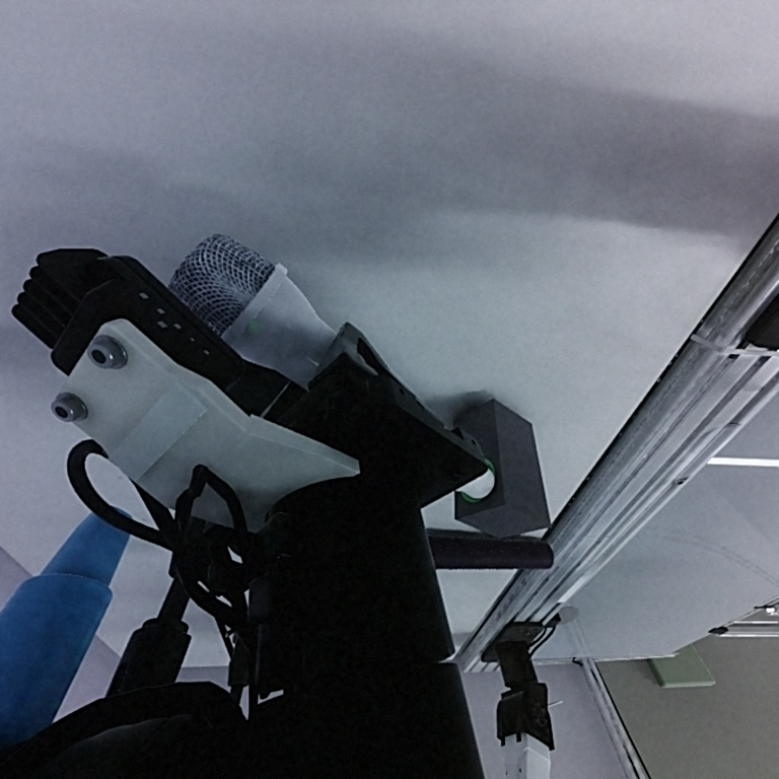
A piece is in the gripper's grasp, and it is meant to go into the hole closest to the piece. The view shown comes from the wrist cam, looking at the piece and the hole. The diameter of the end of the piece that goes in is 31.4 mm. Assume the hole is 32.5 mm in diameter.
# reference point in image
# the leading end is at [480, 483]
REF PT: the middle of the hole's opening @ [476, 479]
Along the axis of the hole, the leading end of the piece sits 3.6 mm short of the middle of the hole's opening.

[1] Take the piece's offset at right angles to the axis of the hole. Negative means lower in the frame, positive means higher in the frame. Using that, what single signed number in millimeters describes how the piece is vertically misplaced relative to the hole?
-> -1 mm
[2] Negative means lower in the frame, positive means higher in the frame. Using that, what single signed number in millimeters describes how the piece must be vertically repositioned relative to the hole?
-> +1 mm
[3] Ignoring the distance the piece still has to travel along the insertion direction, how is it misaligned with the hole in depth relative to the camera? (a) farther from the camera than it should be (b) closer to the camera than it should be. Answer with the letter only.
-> b
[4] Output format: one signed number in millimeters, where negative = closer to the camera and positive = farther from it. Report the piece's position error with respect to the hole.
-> -9
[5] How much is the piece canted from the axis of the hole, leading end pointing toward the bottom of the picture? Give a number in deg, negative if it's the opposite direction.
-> +7
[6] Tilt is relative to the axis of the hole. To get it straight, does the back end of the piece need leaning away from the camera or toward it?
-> Away from the camera
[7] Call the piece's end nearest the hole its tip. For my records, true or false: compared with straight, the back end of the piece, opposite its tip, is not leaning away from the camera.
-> True
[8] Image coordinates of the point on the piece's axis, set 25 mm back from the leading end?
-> [461, 468]
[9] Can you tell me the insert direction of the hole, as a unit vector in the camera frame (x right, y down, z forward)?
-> [0.80, 0.45, 0.40]
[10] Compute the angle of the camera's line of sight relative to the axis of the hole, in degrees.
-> 47
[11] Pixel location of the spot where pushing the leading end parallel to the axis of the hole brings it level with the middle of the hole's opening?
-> [483, 484]
